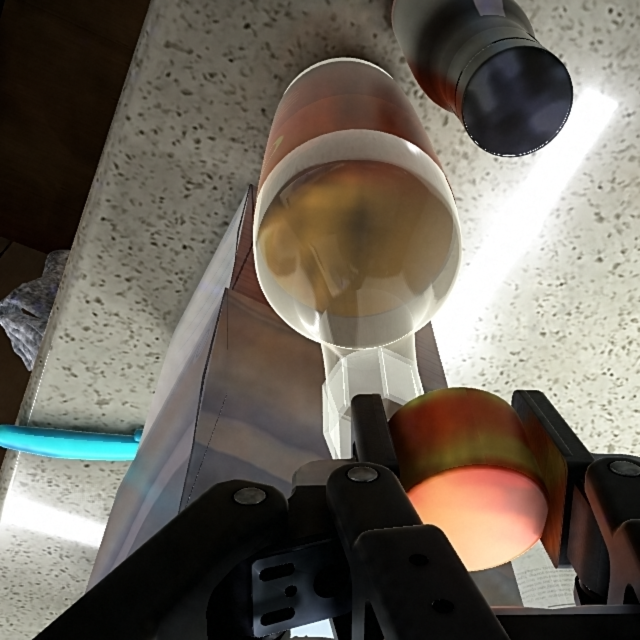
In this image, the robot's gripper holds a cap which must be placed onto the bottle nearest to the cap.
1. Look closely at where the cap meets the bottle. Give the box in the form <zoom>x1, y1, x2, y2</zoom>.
<zoom>270, 240, 640, 610</zoom>
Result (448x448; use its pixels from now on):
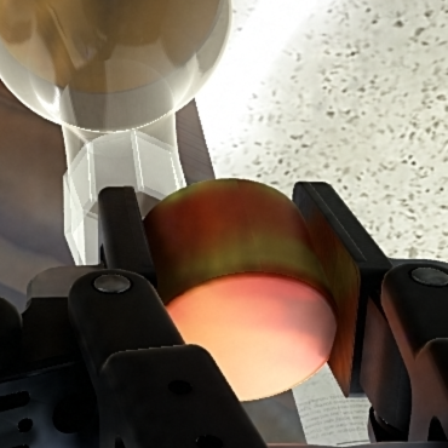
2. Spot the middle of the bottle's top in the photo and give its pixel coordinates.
(131, 239)
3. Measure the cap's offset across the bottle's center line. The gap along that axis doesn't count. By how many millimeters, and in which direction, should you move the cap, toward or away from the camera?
3.6 mm away from the camera
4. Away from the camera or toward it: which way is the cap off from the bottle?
toward
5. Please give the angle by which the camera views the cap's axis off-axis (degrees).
45
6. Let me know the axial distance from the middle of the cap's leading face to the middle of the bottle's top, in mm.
8.6
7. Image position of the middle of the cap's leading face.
(219, 241)
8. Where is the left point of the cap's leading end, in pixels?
(133, 254)
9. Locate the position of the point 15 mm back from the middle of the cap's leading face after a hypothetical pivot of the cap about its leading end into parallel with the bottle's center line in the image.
(233, 300)
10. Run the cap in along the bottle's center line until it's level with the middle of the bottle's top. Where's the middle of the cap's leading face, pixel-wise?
(211, 211)
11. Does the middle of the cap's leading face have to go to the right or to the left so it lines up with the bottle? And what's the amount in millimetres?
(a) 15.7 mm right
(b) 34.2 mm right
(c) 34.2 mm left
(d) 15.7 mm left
d
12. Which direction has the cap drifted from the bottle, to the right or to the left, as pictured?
It has drifted to the right.
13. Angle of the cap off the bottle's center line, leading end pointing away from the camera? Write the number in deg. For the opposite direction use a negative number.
-4
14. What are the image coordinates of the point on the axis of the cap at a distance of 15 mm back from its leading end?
(233, 305)
